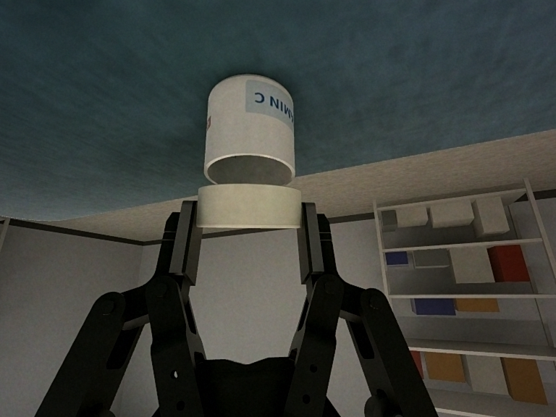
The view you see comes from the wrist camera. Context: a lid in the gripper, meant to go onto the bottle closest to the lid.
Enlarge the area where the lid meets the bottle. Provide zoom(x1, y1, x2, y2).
zoom(170, 90, 350, 270)
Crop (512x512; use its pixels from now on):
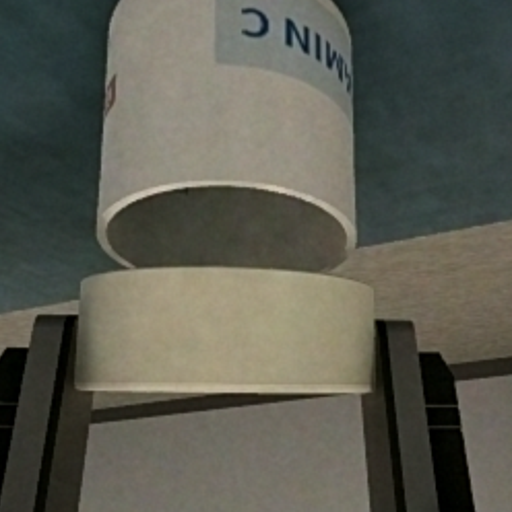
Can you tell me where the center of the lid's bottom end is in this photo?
[230, 288]
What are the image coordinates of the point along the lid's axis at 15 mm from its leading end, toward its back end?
[228, 368]
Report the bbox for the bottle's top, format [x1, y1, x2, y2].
[96, 180, 356, 289]
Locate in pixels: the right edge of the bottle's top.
[355, 247]
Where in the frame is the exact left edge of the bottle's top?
[96, 239]
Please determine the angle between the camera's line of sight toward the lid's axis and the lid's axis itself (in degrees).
83°
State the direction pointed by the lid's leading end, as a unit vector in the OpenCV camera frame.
[0.01, -1.00, 0.06]
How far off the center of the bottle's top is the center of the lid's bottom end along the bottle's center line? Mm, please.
9 mm
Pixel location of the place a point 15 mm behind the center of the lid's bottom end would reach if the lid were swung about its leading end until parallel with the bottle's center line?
[228, 366]
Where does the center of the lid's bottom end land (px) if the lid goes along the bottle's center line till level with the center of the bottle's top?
[230, 243]
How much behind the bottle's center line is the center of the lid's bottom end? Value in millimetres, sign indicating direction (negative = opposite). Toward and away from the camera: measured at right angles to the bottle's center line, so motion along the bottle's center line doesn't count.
0
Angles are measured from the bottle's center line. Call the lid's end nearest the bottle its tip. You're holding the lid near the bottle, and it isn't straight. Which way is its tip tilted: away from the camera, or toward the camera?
toward
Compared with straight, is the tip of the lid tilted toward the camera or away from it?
The tip is tilted 14° toward the camera.
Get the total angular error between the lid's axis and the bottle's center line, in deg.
14°
